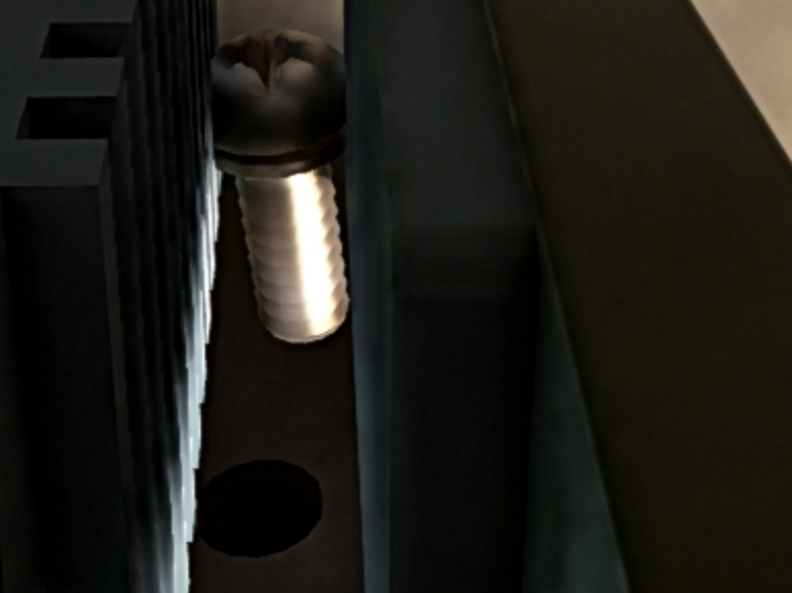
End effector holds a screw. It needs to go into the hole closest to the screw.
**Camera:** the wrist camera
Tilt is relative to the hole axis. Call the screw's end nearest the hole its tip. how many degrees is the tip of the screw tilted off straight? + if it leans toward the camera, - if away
-4°
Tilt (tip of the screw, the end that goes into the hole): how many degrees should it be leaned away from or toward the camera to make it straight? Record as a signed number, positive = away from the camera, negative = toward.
-4°
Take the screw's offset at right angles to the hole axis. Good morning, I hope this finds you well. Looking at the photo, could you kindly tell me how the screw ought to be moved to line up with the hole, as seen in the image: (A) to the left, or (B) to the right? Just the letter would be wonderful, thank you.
A
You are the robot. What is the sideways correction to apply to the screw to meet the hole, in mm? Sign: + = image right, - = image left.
-4.0 mm
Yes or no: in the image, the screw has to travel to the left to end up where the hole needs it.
Yes
